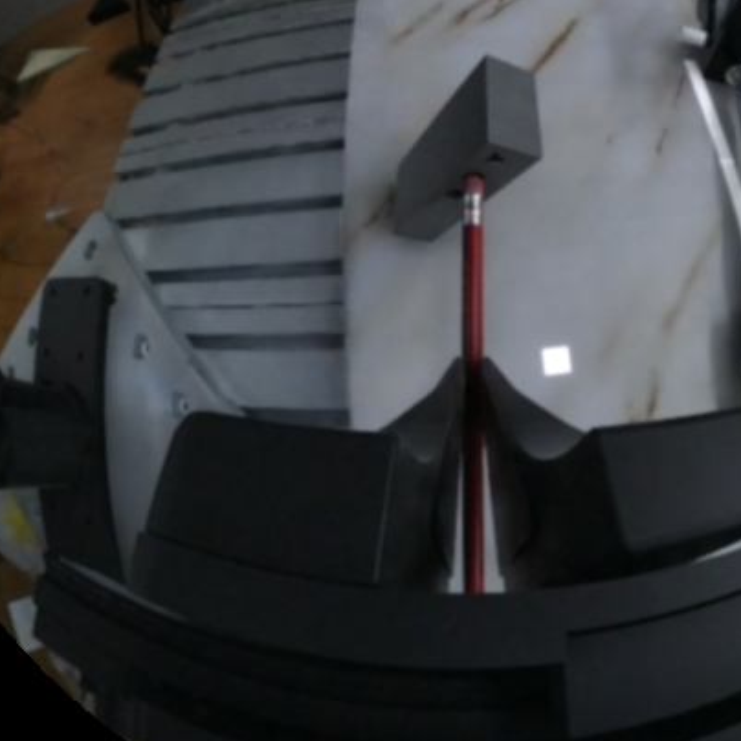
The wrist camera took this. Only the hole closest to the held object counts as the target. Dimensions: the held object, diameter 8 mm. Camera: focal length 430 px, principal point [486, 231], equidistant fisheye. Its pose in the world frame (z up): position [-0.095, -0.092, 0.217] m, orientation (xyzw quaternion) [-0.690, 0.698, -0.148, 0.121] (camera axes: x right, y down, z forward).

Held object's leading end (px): [472, 179]
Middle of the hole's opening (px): [473, 177]
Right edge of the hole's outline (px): [484, 177]
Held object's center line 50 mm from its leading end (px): [472, 310]
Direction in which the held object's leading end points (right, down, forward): [-0.01, -0.94, 0.33]
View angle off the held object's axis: 64°
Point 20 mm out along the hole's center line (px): [473, 225]
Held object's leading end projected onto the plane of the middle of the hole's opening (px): [472, 177]
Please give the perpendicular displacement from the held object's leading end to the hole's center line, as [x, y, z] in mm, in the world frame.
[0.0, -0.2, 0.0]
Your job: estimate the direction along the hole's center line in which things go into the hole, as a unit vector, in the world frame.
[1.00, 0.00, 0.00]
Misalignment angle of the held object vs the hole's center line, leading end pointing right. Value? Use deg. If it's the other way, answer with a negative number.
1
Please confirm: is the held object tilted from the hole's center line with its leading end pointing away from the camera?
No
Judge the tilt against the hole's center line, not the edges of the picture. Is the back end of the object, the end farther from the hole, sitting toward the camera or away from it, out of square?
Away from it
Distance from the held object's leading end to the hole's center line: 0 mm
